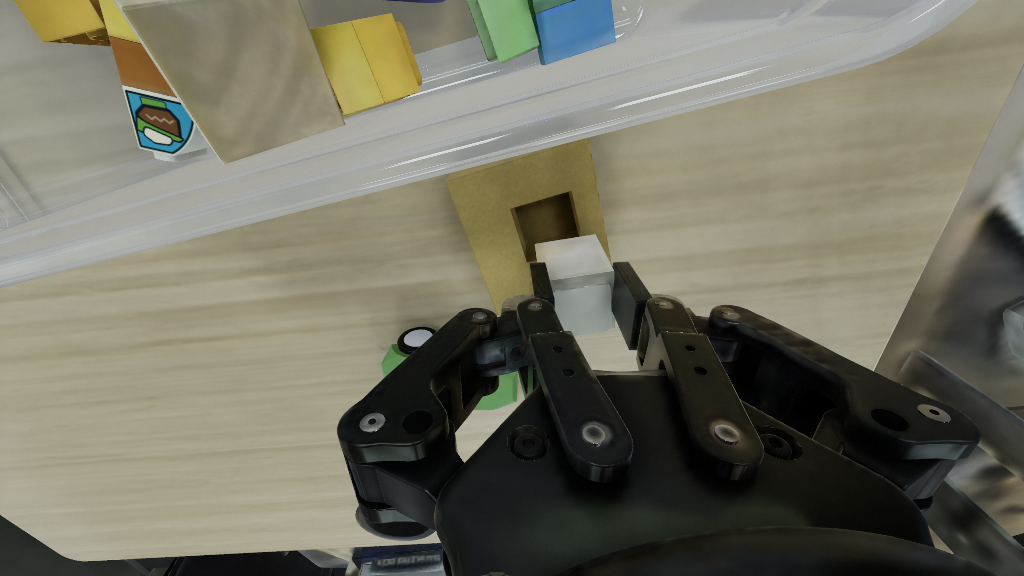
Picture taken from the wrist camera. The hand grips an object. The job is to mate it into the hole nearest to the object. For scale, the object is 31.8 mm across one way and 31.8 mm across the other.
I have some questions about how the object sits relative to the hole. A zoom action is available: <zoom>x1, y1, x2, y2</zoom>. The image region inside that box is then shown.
<zoom>460, 170, 700, 410</zoom>
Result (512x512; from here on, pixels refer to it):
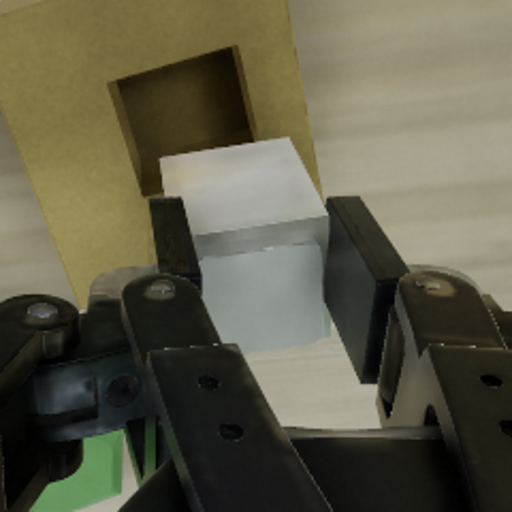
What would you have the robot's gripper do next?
Tilt the object's back end 2° closer to the camera, pivoting on its leading end. Turn it 7° counterclockwise, as seen from its back end. Shift the object 5.3 mm left and 19.9 mm closer to the camera. Then slide it straight in.
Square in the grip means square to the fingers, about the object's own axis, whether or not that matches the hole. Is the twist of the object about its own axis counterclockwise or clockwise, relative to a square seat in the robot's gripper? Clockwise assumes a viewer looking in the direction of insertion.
Counterclockwise
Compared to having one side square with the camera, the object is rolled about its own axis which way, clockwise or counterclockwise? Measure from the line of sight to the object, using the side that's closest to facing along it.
Clockwise
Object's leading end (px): [229, 203]
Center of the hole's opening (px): [187, 125]
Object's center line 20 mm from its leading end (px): [241, 244]
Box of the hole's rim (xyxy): [106, 44, 264, 197]
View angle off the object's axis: 30°
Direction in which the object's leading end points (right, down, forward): [-0.02, -0.53, 0.84]
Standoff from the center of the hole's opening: 8.8 mm
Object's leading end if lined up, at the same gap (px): [190, 138]
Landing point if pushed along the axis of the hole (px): [225, 188]
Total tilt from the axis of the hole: 2°
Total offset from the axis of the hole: 20.6 mm
